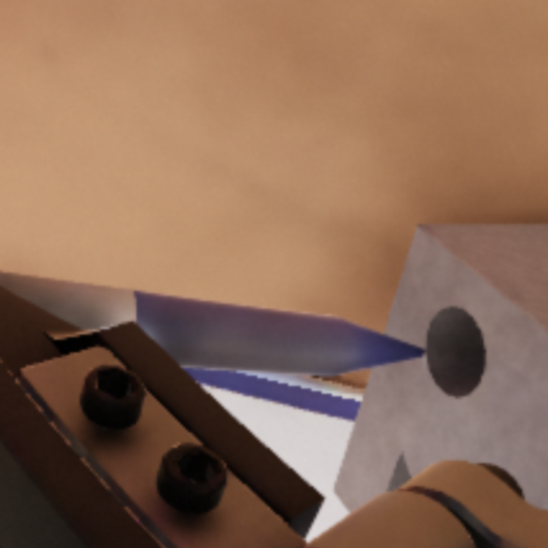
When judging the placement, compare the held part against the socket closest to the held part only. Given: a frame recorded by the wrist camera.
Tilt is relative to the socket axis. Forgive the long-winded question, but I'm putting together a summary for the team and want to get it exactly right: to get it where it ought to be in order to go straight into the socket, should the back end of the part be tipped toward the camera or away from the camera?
Toward

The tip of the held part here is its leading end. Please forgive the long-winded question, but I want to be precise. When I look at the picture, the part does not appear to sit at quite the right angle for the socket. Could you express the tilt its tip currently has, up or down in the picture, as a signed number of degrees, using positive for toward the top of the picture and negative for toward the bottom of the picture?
-8.7°

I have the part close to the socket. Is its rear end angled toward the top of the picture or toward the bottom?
Top

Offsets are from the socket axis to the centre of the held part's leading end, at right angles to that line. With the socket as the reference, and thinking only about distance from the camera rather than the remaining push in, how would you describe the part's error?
Further from the camera than the target

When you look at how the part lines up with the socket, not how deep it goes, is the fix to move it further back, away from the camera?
No

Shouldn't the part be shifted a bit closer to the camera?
Yes
